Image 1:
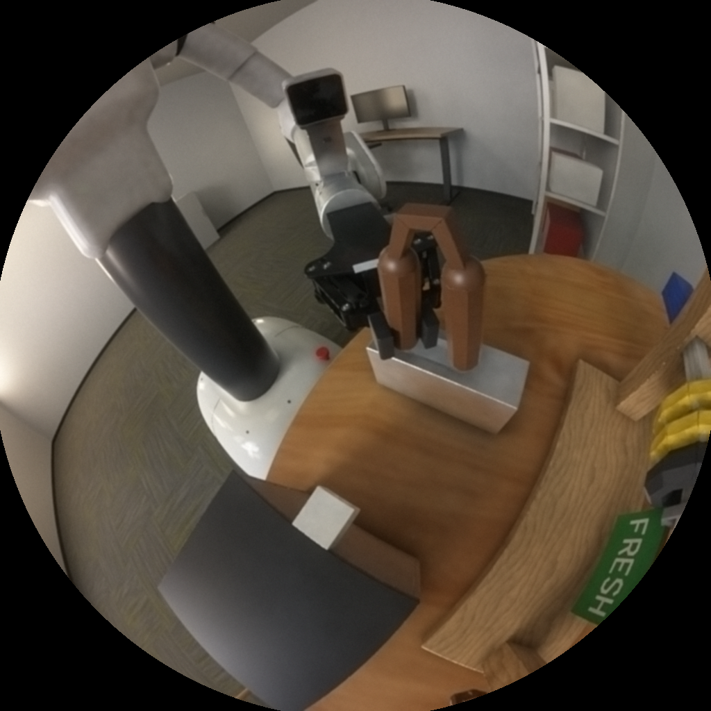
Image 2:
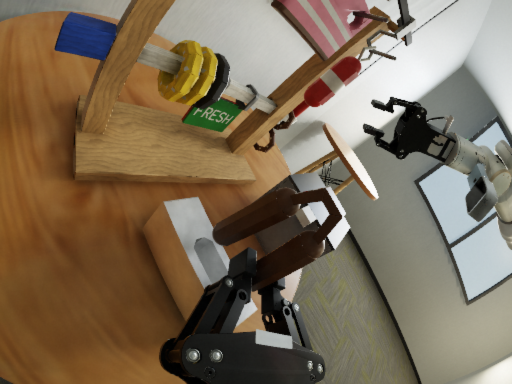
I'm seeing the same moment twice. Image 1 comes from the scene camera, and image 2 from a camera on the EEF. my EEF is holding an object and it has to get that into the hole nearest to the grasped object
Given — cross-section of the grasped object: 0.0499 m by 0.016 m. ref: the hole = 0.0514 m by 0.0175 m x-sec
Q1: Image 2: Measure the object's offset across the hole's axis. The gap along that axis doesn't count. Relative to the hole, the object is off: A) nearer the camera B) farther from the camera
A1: B

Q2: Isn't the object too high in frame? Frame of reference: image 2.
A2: Yes

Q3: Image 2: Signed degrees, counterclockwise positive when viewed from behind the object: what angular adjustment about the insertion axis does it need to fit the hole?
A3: -2

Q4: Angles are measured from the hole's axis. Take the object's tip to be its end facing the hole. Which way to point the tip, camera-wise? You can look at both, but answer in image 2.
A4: Away from the camera.

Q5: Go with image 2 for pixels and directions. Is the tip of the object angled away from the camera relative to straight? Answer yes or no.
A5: no

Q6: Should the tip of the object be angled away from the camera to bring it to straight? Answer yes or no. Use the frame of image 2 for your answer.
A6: yes
